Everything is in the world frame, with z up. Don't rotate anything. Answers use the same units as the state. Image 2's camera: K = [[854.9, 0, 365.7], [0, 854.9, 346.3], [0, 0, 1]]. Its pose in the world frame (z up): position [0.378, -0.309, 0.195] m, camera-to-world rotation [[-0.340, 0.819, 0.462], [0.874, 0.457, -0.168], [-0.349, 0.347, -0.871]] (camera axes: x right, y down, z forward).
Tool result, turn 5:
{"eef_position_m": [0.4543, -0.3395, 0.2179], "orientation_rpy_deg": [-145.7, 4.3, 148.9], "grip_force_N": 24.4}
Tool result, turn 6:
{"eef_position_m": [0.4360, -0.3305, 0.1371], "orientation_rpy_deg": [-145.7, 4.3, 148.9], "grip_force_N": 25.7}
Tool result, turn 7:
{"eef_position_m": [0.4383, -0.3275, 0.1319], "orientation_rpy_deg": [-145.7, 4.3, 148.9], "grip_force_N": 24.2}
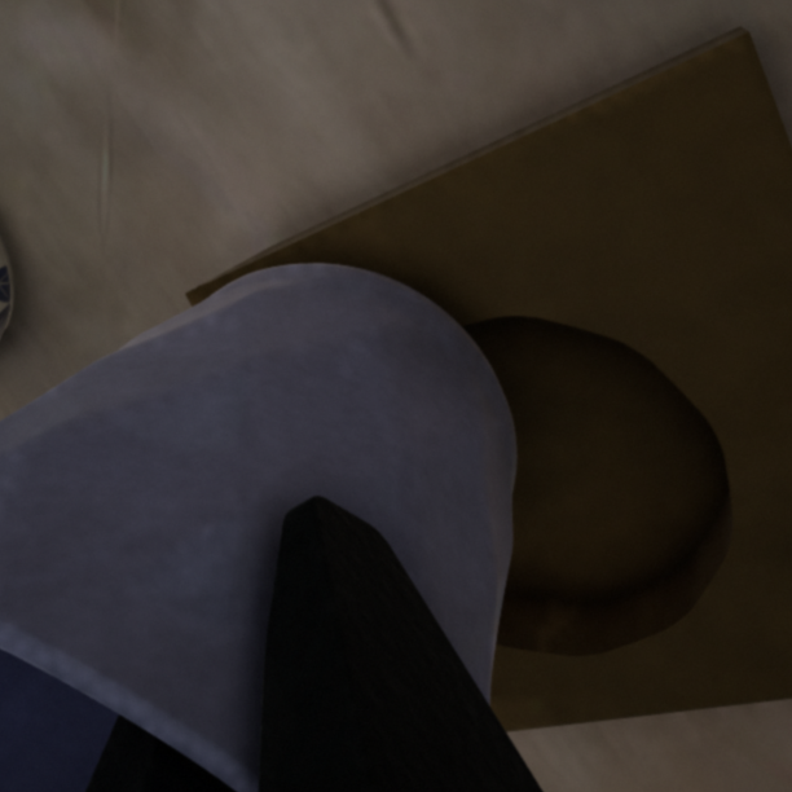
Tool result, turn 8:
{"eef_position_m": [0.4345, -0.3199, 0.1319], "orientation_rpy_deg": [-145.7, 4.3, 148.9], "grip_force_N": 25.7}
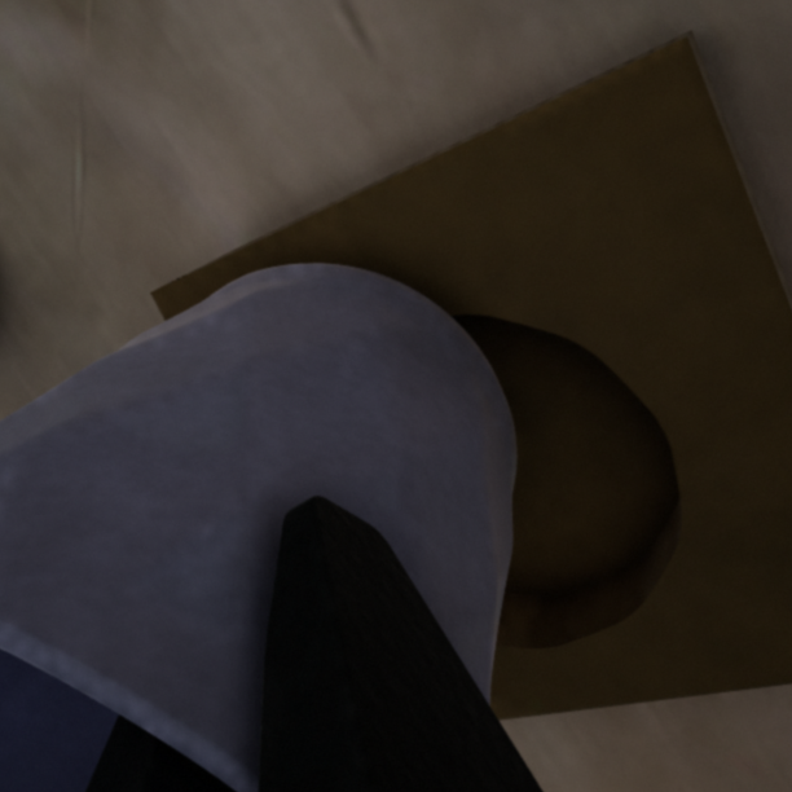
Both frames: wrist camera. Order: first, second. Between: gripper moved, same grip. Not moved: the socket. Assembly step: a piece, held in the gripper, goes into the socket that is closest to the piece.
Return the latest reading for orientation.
[-145.7, 4.3, 148.9]

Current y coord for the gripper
-0.3199

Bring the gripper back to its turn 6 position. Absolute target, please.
[0.4360, -0.3305, 0.1371]
